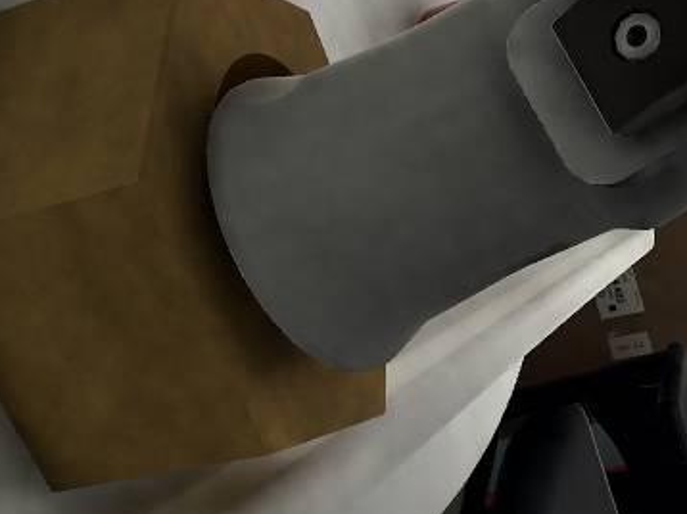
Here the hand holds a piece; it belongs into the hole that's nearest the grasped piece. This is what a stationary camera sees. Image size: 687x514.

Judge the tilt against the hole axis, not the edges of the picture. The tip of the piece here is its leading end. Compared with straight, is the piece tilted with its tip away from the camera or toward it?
It's tilted with its tip away from the camera.
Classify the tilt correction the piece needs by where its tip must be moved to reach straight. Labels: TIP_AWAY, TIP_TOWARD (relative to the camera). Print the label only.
TIP_TOWARD
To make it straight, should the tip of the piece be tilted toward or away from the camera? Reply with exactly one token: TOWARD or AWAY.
TOWARD
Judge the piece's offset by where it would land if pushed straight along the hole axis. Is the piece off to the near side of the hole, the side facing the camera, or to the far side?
near
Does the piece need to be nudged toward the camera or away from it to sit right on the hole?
Away from it
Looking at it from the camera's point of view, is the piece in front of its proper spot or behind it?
front
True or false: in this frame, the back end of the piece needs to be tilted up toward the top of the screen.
False
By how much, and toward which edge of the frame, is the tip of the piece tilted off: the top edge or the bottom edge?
11° toward the bottom edge
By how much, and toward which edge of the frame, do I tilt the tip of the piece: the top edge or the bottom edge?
11° toward the top edge
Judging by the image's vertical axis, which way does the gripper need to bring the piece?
Up
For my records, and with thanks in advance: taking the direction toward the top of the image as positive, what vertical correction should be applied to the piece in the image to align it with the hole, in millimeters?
+4 mm
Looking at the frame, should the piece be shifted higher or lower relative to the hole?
Higher
